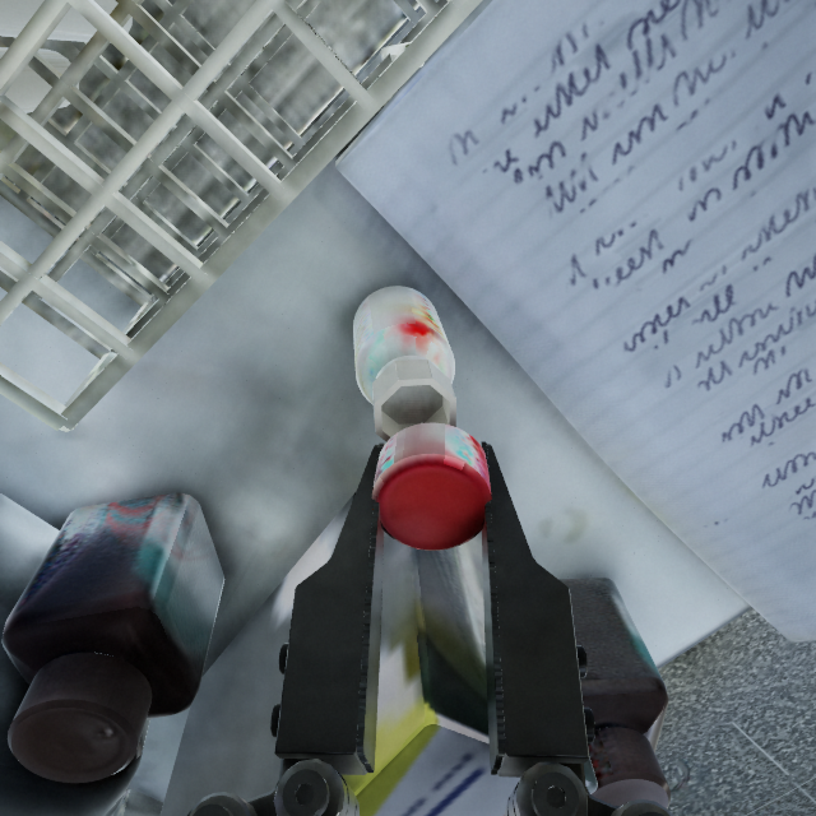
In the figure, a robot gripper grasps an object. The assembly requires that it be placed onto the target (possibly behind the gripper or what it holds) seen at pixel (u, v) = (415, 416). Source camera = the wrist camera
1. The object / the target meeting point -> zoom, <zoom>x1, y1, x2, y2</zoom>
<zoom>290, 320, 550, 580</zoom>
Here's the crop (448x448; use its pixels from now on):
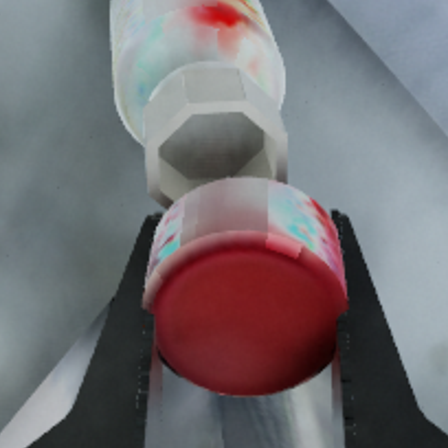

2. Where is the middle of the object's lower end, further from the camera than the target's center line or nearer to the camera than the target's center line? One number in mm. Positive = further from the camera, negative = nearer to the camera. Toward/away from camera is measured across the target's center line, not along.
10

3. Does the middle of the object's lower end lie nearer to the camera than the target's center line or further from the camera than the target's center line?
Further

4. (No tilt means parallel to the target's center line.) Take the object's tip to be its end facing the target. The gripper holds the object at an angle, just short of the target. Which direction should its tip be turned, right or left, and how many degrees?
Left, 8 degrees

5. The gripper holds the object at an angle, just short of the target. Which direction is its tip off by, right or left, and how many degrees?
Right, 8 degrees

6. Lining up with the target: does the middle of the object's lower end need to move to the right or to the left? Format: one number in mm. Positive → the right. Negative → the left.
-1

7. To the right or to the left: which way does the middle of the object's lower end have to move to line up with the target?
Left
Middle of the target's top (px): [217, 165]
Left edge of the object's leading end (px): [153, 270]
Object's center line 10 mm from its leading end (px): [245, 307]
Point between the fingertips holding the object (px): [246, 216]
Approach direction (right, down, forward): [-0.09, -0.45, 0.89]
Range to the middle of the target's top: 14.0 cm
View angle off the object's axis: 34°
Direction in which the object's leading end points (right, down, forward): [0.05, -0.49, 0.87]
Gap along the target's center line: 5 mm
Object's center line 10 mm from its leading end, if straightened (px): [257, 304]
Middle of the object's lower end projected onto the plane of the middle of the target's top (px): [242, 237]
